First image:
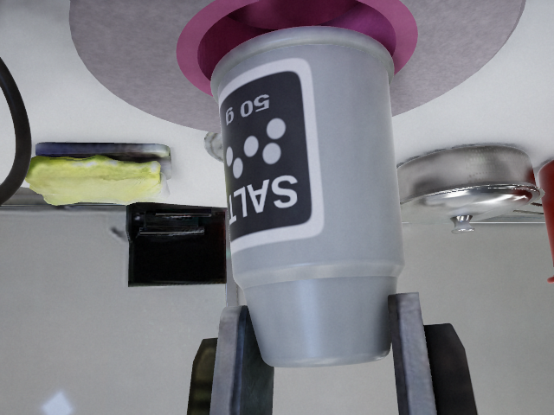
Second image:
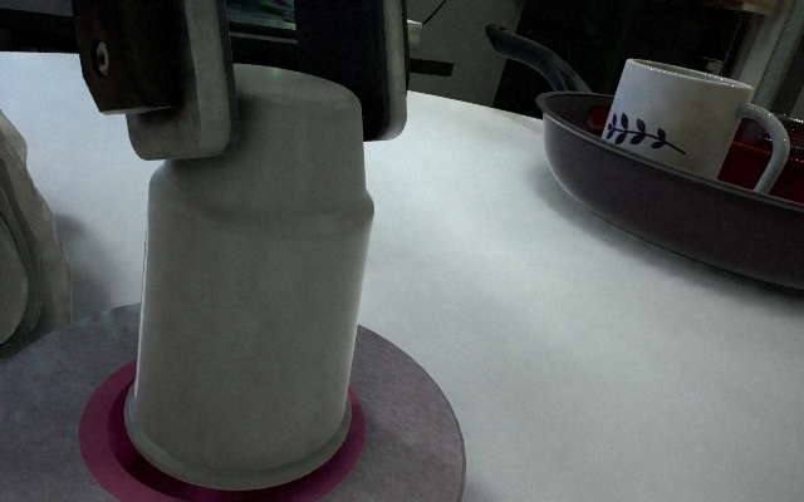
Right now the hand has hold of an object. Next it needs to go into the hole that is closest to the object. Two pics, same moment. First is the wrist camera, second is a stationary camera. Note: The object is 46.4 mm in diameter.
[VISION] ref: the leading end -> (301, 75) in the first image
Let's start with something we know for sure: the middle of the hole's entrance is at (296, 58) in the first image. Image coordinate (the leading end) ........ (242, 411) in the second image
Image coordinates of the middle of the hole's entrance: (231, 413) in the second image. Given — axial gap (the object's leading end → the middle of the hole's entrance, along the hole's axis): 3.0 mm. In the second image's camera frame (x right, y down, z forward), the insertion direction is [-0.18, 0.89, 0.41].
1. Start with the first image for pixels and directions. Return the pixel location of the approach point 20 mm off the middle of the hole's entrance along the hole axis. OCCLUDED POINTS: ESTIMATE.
(301, 132)
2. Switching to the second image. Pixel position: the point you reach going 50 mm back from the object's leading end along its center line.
(266, 194)
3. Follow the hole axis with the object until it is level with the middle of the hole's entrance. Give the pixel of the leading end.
(241, 422)
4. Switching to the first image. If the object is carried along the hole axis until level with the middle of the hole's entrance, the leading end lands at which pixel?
(300, 65)
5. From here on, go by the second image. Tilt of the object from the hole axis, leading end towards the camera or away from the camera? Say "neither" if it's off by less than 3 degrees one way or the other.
neither
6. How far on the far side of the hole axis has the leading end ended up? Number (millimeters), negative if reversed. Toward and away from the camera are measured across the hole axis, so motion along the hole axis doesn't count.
-2.6
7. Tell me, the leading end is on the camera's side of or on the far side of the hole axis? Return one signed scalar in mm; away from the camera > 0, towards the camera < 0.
-2.6
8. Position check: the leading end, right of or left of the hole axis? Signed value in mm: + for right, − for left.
2.3
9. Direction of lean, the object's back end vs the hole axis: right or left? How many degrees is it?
Right, 1 degree
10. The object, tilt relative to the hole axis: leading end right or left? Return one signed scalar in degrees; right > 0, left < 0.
-1
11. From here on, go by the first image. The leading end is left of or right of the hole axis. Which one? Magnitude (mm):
Right, 0.9 mm
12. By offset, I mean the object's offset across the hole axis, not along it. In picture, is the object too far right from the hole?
Yes
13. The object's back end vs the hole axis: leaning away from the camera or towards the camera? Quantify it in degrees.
0 degrees
